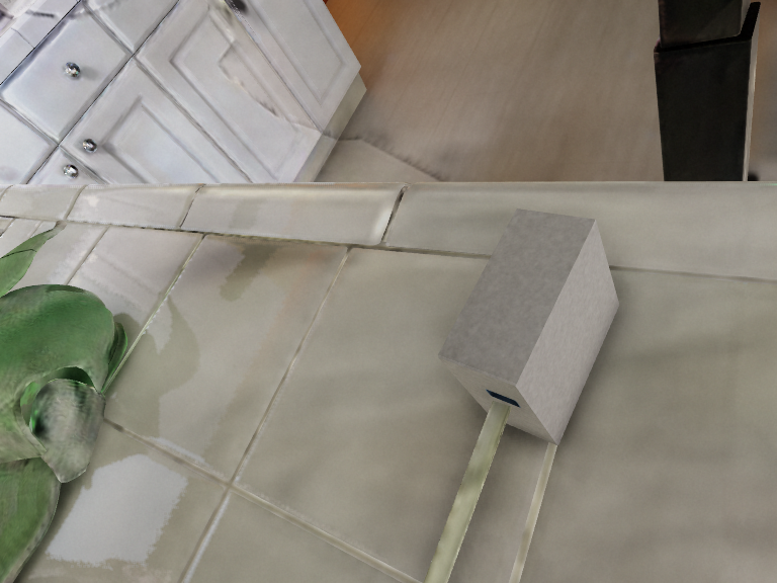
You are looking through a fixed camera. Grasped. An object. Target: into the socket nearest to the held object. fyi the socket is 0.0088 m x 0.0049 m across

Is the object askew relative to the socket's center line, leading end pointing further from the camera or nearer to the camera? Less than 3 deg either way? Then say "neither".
neither

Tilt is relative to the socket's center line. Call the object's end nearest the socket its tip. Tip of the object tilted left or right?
Left

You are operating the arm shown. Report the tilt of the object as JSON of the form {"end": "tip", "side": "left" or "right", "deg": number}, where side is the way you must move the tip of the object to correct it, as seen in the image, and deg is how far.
{"end": "tip", "side": "right", "deg": 5}
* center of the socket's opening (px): (502,398)
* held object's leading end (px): (502,404)
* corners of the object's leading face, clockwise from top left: (492,400), (511,406), (512,407), (493,401)
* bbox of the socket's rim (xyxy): [485, 388, 520, 407]
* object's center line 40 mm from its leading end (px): (444,559)
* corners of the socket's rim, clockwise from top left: (485,388), (515,400), (520,407), (491,396)
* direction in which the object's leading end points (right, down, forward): [0.41, -0.86, 0.30]
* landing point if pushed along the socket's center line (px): (504,399)
